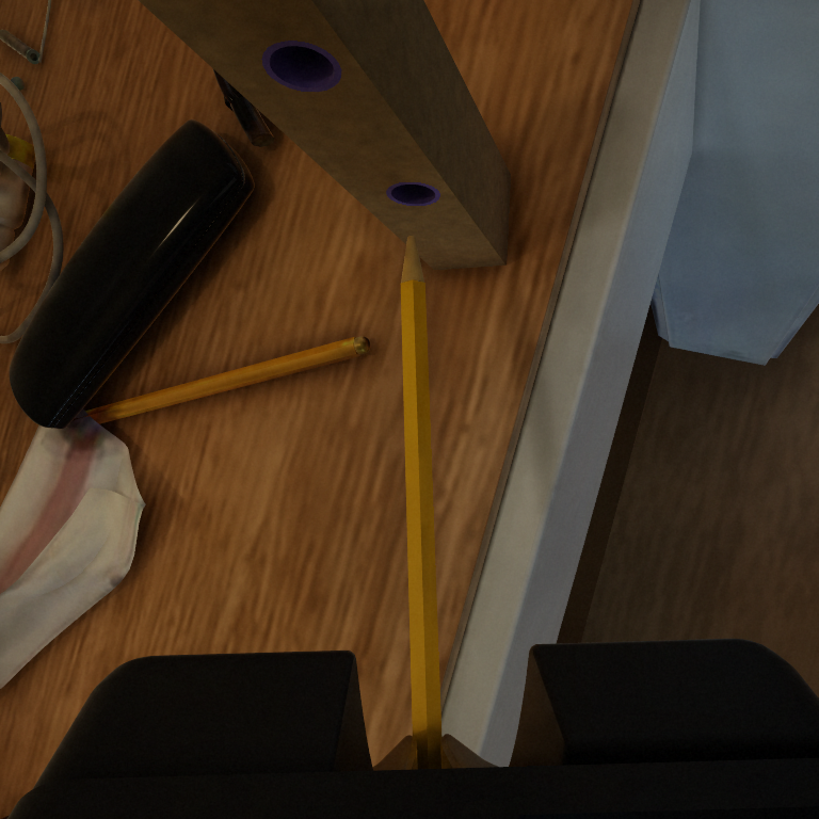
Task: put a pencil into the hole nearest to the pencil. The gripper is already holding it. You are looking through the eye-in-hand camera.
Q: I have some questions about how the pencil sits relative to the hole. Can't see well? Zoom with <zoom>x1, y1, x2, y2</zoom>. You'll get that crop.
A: <zoom>290, 140, 510, 360</zoom>
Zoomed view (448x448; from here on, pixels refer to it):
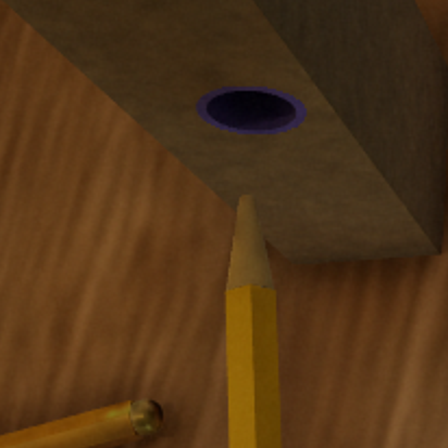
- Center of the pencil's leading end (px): (247,197)
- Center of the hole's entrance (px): (251,111)
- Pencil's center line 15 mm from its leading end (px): (250,299)
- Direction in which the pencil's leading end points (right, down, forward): [-0.03, -0.97, 0.24]
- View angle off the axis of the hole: 65°
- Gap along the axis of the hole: 12 mm
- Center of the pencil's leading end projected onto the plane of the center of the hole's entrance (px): (252,116)
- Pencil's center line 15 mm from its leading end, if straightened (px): (240,305)
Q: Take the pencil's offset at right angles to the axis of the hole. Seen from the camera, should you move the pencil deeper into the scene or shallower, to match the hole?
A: Shallower
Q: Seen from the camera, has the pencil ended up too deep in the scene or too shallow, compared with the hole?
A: Too deep
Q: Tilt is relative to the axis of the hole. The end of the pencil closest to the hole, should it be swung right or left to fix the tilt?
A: It should be swung right.
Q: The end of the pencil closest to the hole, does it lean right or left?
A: It leans left.
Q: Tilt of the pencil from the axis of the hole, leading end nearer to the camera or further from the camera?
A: Further
